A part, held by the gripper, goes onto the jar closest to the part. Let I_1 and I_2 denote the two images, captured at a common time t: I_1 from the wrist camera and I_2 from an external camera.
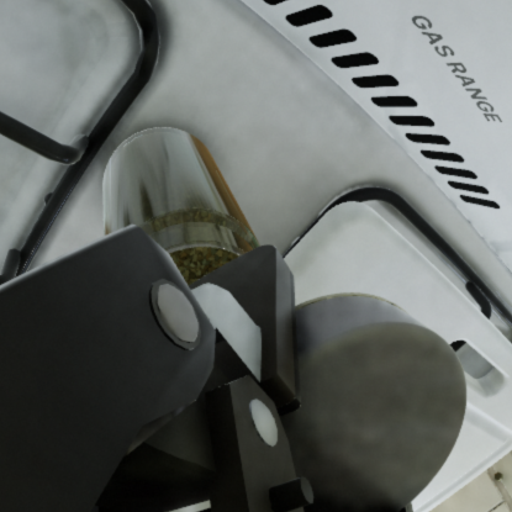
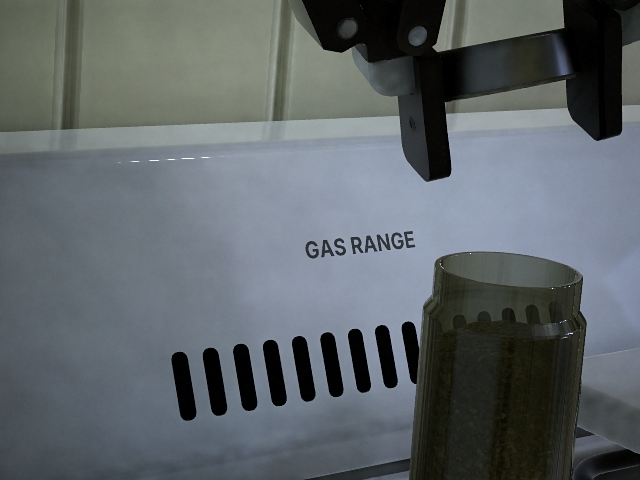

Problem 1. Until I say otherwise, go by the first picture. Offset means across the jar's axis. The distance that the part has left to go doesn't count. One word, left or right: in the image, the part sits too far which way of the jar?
right
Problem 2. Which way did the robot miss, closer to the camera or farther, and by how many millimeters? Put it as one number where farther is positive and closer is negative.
-4.4 mm
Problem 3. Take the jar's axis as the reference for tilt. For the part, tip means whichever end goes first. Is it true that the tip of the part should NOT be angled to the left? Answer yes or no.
yes
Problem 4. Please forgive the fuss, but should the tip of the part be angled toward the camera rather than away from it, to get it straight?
Yes
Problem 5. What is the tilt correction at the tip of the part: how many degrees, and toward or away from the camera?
15° toward the camera
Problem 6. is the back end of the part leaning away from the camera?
no
